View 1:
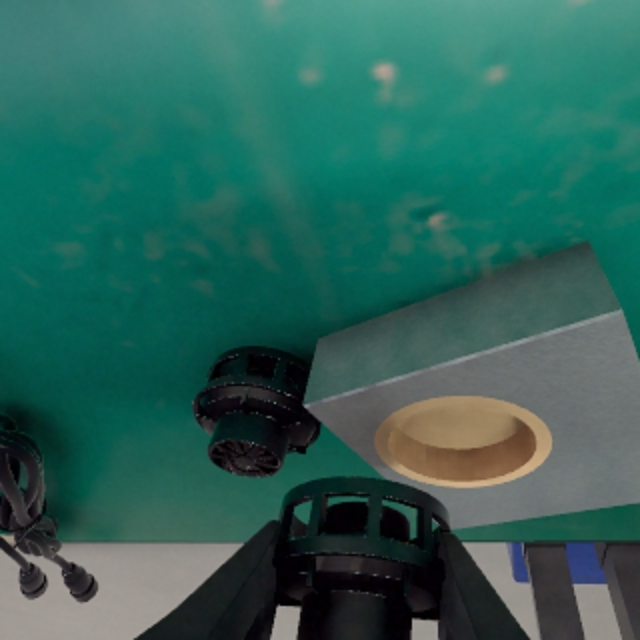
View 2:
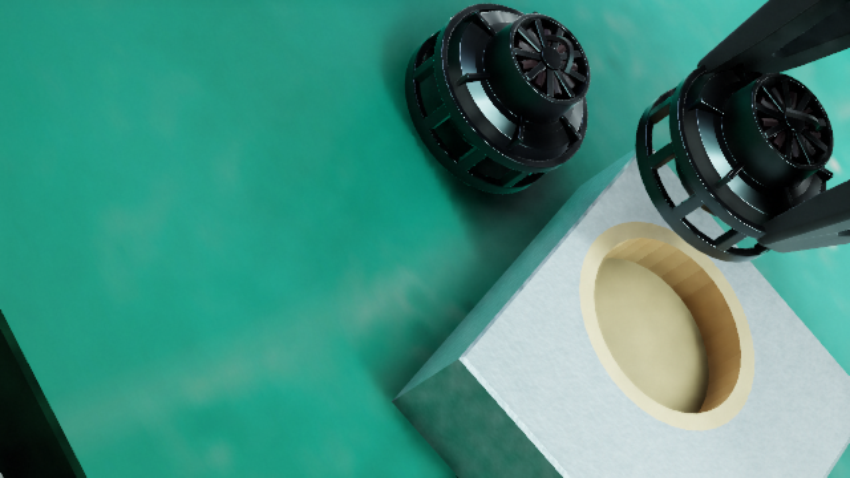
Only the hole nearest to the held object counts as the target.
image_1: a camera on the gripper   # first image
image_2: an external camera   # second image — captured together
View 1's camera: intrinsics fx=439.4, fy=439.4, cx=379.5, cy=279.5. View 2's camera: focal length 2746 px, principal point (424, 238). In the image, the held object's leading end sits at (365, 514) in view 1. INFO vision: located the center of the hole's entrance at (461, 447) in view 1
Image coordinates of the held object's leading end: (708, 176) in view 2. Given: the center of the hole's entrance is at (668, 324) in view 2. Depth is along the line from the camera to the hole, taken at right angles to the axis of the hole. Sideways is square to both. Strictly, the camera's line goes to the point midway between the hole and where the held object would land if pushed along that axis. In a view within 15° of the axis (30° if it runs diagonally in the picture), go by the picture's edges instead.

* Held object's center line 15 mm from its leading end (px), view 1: (358, 592)
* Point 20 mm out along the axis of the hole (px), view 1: (466, 527)
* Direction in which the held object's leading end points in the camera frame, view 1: [0.07, -0.66, 0.75]
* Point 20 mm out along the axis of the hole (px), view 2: (732, 286)
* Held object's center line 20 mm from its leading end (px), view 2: (773, 134)
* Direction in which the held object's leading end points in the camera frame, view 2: [-0.57, 0.41, 0.71]
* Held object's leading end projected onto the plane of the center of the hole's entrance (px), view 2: (644, 218)
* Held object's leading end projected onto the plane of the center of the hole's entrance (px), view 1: (373, 432)
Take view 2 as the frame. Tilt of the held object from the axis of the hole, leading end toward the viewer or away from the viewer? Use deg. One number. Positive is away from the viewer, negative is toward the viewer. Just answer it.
1
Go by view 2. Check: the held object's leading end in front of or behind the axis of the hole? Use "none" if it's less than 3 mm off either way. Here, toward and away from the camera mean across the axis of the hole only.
Behind
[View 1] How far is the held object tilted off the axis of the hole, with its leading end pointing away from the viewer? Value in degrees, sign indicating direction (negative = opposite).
-1
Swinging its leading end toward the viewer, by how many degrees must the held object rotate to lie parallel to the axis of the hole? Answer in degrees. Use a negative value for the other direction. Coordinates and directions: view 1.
-1
